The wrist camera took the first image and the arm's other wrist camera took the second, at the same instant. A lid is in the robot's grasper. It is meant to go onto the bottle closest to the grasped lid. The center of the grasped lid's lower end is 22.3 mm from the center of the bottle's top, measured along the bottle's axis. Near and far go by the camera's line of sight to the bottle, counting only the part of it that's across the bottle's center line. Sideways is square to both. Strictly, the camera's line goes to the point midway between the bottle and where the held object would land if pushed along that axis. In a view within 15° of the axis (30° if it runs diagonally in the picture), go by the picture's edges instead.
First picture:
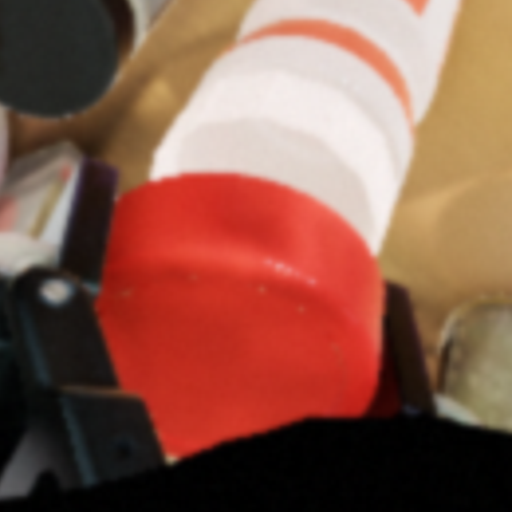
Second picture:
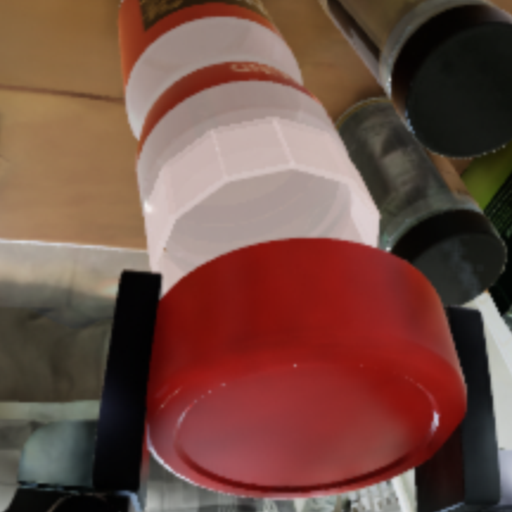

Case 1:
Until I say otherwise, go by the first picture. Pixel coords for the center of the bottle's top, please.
[262, 216]
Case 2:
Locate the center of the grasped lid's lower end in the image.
[230, 287]
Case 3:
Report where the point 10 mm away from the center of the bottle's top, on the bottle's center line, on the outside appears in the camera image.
[249, 247]
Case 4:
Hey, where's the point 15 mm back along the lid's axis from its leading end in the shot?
[218, 351]
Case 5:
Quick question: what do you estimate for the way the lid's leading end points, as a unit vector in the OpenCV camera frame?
[0.08, -0.60, 0.80]
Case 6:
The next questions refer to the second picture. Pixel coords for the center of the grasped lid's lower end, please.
[296, 346]
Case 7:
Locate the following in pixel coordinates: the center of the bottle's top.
[269, 258]
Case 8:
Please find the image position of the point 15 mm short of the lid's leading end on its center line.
[304, 418]
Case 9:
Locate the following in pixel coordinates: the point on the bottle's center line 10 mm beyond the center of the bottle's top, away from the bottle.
[280, 295]
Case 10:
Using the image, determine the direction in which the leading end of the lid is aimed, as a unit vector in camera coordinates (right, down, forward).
[-0.08, -0.81, 0.58]
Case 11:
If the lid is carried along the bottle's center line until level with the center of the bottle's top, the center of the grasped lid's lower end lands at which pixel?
[269, 259]
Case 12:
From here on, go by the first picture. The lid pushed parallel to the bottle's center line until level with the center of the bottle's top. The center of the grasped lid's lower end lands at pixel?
[262, 215]
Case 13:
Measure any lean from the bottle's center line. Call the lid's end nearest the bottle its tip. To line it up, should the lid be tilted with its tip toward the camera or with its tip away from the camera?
Tilt it 2.5° with its tip away from the camera.
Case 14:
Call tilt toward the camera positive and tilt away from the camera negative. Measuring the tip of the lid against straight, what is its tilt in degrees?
+2.5°
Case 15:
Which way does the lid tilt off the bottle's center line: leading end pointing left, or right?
left
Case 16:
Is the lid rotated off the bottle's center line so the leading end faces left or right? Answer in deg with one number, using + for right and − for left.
-9.7
